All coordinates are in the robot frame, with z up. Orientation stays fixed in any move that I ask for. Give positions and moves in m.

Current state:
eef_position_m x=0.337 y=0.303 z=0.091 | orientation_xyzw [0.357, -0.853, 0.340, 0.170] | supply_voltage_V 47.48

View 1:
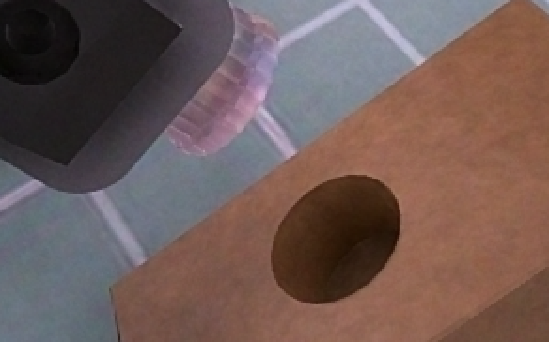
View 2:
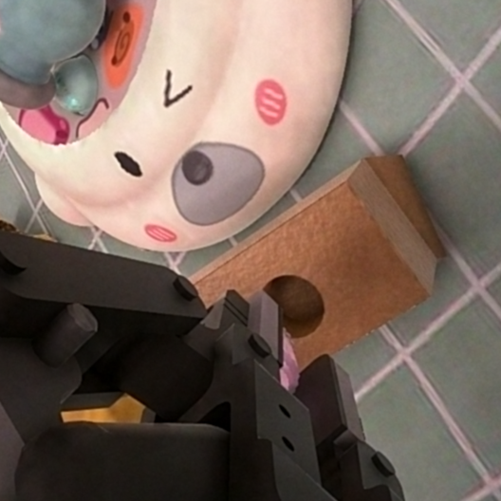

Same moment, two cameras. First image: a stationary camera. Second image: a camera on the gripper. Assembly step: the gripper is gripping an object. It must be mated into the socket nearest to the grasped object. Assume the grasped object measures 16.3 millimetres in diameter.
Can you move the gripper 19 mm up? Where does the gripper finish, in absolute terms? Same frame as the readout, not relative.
x=0.337 y=0.303 z=0.110
